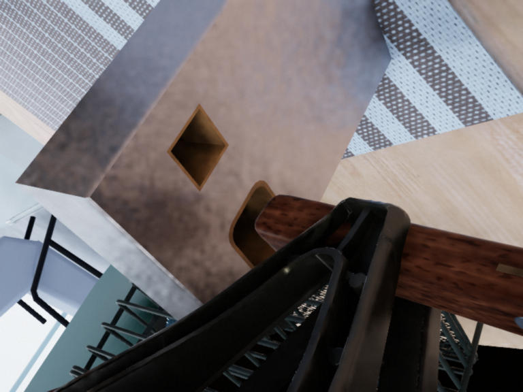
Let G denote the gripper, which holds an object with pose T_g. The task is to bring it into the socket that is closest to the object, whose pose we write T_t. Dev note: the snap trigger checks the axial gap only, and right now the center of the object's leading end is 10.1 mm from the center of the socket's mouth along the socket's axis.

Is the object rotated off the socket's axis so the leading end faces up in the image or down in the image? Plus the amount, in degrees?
up, 3°
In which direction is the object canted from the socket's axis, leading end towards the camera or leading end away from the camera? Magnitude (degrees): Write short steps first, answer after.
If it were straight, the object would be seen about 55° from end-on
It's seen about 41° from end-on
Its tail end leans 55 - 41 = 14° towards the camera, so its leading end points away from the camera
=> away, 14°
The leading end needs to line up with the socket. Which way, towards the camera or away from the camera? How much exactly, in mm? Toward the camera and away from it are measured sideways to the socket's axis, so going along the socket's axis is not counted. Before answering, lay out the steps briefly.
Leading end at (277, 225), socket at (262, 230)
Gap along the axis ≈ 10.1 mm
Pushed straight in, it lands at (244, 219)
Its miss has a component of 20.1 px towards the camera
Scale that way ≈ 2.44 px/mm
Offset = 20.1 / 2.44 = 8.2 mm
=> away, 8.2 mm
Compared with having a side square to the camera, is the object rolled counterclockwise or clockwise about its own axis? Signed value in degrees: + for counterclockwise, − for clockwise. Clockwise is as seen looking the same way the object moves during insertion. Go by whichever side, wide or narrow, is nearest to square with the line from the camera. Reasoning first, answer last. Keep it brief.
Across its leading end, its midline runs from (265, 243) to (289, 208)
Square to the camera, that would run from (272, 247) to (283, 204)
So it's rolled about 24° clockwise
=> -24
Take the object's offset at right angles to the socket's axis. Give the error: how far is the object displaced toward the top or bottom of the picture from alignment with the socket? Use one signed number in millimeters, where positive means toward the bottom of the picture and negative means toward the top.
-1.8 mm
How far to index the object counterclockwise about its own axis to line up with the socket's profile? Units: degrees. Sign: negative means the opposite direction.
-1
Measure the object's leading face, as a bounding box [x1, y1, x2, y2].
[251, 194, 302, 256]
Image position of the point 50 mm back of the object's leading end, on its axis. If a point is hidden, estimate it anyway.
(470, 279)
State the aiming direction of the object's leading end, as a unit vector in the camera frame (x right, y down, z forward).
[-0.61, -0.13, 0.78]
